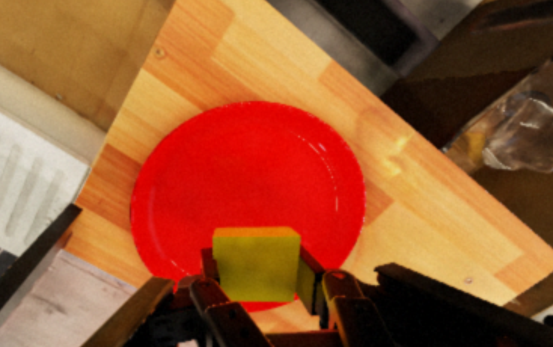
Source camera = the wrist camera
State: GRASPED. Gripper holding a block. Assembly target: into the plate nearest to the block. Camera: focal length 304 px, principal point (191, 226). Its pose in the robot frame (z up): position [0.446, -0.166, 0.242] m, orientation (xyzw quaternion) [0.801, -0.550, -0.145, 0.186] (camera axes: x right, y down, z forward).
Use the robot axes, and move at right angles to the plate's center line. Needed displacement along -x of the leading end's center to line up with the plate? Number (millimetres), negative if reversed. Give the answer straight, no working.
10.5
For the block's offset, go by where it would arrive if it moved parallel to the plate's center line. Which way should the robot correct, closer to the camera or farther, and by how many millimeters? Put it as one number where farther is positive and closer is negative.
+14.4 mm
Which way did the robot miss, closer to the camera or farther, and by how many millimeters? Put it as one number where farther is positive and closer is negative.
-14.4 mm
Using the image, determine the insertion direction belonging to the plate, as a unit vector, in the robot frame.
[0.00, 0.00, -1.00]
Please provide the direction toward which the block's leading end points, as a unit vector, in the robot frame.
[0.05, -0.08, -1.00]
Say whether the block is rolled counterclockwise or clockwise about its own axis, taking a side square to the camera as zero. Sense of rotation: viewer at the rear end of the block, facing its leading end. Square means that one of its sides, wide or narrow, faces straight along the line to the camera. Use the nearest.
Clockwise
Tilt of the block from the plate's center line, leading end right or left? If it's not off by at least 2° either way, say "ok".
Right
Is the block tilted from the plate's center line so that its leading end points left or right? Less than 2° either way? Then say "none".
Right
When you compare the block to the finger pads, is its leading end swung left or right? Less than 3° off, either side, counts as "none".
Right
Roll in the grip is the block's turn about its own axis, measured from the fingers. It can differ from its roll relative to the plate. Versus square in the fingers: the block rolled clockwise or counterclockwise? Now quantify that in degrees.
Counterclockwise, 1°
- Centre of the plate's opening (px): (245, 225)
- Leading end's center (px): (251, 256)
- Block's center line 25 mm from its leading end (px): (254, 283)
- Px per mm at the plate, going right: 1.3
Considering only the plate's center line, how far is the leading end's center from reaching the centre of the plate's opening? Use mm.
Hard to tell from this far: probably 61 to 86 mm. A closer look would settle it.
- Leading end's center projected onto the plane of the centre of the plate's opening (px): (239, 210)
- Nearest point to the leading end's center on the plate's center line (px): (258, 275)
